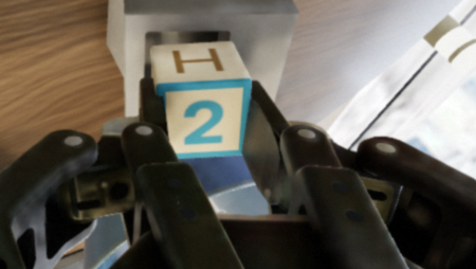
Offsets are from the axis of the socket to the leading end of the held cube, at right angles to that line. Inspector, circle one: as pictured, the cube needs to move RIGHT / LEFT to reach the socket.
Left
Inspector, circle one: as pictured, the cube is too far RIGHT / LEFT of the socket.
Right
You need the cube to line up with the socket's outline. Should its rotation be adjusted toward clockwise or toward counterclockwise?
It should be adjusted toward clockwise.
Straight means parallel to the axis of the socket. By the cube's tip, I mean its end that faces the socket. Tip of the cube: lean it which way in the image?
Right
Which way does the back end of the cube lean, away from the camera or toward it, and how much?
Toward the camera, 10.6 degrees.
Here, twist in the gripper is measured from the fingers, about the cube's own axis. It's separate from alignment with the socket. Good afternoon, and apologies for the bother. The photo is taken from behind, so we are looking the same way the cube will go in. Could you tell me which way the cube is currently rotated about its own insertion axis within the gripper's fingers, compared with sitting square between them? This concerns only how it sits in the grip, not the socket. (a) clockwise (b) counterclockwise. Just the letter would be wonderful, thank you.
b
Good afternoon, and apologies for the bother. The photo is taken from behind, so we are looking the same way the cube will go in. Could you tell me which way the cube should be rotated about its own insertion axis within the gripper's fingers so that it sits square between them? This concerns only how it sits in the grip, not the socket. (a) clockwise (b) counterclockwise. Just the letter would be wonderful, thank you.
a
